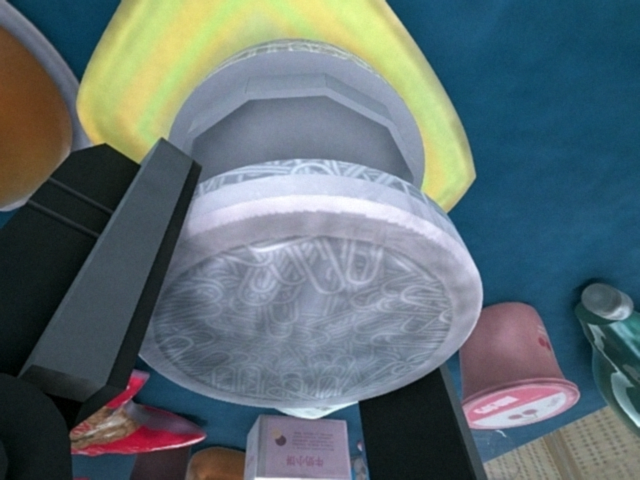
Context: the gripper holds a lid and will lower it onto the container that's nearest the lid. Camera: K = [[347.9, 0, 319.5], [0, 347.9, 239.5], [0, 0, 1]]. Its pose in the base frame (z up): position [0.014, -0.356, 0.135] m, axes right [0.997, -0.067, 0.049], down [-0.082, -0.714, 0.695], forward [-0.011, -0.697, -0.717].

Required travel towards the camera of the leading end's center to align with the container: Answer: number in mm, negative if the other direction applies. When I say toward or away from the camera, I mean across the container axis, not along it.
5.7
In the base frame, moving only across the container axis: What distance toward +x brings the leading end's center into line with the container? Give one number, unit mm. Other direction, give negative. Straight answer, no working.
-0.5
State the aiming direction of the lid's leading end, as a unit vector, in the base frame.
[-0.01, -0.02, -1.00]
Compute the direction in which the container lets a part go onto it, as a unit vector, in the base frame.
[0.00, 0.00, -1.00]
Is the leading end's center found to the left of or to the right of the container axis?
Right
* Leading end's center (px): (304, 297)
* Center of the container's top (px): (298, 209)
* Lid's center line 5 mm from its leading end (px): (305, 318)
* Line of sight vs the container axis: 39.0°
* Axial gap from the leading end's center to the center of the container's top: 20.9 mm
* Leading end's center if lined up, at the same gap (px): (299, 279)
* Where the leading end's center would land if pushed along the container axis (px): (303, 227)
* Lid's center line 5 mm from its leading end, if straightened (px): (305, 318)
